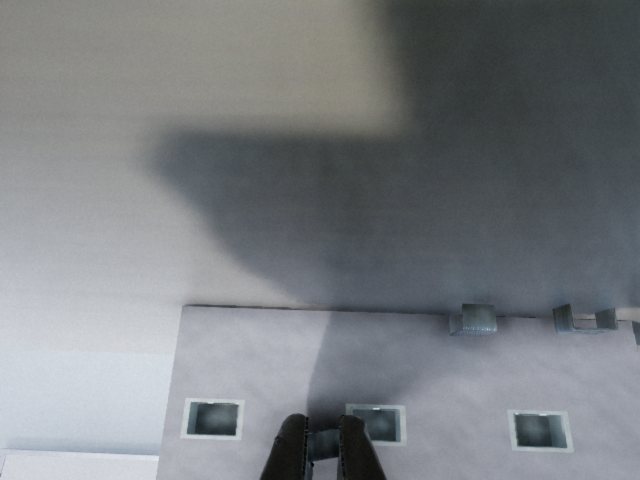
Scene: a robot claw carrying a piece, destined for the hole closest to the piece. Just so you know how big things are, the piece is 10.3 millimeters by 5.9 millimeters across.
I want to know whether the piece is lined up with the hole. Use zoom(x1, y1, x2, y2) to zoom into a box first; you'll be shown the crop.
zoom(230, 240, 470, 480)
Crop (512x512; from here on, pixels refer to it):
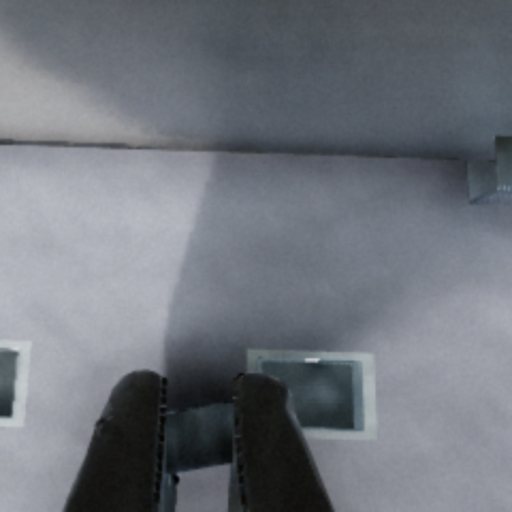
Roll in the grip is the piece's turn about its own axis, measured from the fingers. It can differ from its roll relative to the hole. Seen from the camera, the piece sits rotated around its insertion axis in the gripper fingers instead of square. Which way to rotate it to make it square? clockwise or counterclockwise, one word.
clockwise
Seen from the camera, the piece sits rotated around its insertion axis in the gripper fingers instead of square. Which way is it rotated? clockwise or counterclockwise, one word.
counterclockwise
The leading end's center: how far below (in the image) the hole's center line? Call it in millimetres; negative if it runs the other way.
4
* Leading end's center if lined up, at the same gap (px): [311, 394]
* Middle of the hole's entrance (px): [310, 394]
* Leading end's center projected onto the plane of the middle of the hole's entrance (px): [199, 436]
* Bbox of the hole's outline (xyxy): [258, 357, 364, 431]
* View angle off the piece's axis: 2 degrees
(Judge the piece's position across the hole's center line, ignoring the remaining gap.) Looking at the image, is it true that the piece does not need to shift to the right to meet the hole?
No
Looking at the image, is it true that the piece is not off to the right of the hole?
Yes
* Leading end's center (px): [199, 436]
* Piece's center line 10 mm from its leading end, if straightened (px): [199, 441]
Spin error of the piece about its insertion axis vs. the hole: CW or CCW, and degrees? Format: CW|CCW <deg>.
CCW 11
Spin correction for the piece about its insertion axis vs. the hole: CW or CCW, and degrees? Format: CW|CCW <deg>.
CW 11
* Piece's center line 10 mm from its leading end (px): [200, 440]
